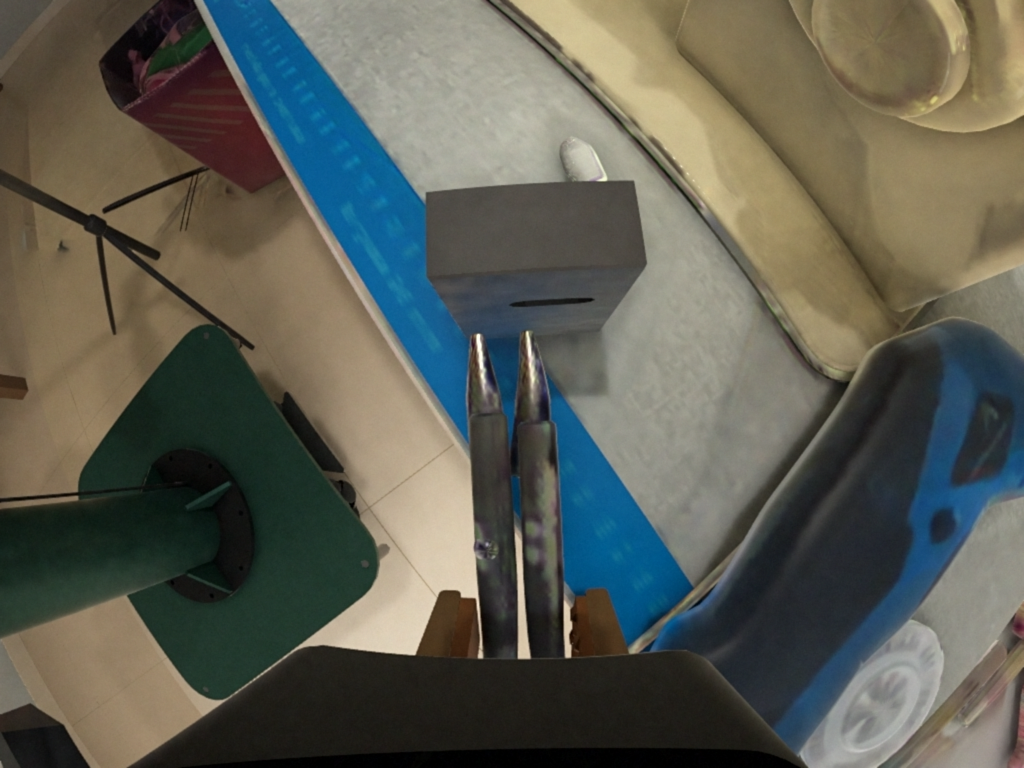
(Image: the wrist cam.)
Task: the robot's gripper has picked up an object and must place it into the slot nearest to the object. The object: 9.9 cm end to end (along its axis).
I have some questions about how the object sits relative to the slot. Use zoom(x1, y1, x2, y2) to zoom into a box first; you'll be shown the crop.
zoom(270, 240, 640, 610)
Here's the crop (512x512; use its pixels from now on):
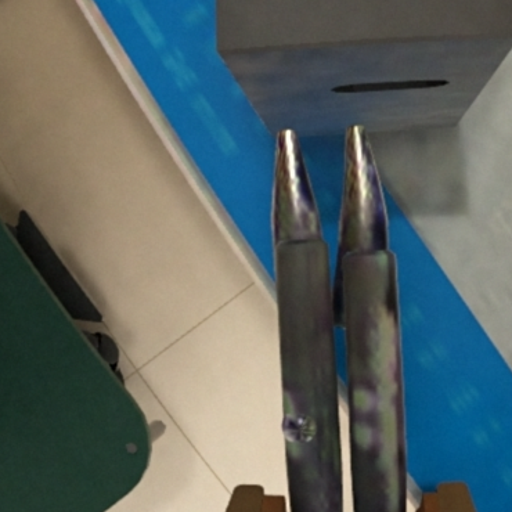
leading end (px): (321, 127)
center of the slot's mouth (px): (390, 86)
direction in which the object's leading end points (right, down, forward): [-0.06, -0.99, 0.09]
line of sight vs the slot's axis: 75 deg
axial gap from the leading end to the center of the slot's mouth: 7 mm
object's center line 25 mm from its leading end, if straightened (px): (331, 302)
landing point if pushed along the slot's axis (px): (318, 81)
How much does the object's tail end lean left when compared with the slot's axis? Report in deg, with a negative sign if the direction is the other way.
0
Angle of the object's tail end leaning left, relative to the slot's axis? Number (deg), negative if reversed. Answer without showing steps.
0
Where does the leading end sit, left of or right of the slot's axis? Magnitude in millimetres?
11 mm left
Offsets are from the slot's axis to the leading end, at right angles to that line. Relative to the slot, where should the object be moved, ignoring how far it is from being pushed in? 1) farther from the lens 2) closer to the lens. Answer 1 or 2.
1
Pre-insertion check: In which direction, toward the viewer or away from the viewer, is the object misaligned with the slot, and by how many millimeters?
Toward the viewer, 6 mm
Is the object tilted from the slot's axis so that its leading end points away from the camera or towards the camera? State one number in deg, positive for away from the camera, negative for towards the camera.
0
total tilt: 0 deg
